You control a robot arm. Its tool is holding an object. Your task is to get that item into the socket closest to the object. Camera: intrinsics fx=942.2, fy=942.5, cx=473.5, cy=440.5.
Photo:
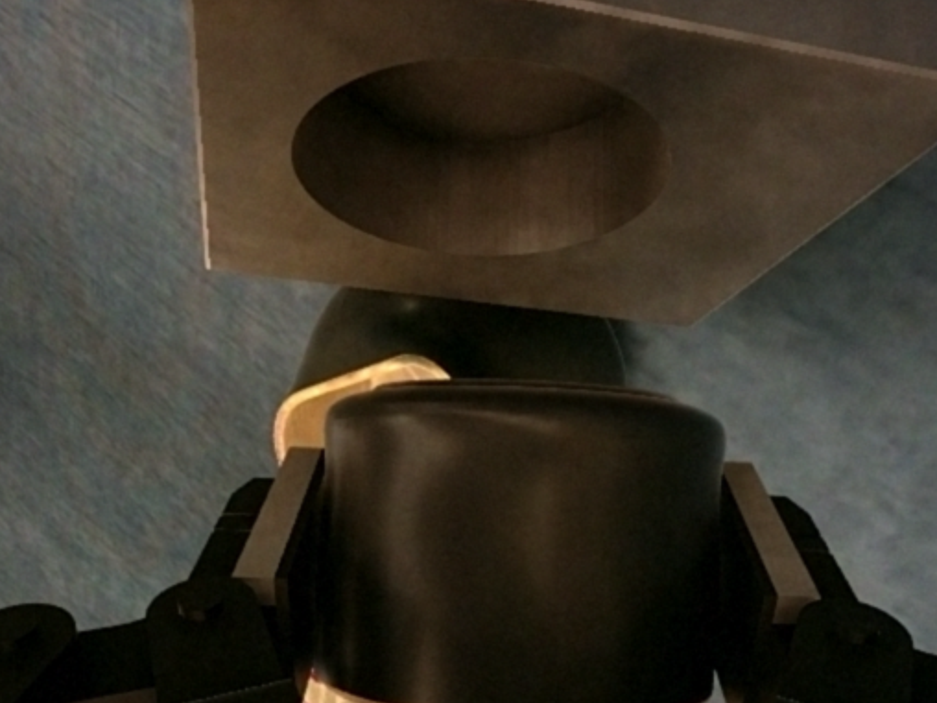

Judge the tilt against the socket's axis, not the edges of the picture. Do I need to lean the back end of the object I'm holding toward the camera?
Yes.
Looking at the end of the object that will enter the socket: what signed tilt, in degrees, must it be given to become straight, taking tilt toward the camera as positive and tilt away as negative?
-12°
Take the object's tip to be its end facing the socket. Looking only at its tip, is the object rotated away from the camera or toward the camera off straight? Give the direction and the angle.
Toward the camera, 12°
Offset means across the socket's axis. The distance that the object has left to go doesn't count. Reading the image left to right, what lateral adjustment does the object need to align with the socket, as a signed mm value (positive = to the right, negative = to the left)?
-7 mm
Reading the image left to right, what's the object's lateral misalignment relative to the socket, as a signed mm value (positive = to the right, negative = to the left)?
+7 mm
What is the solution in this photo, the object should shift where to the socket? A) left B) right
A
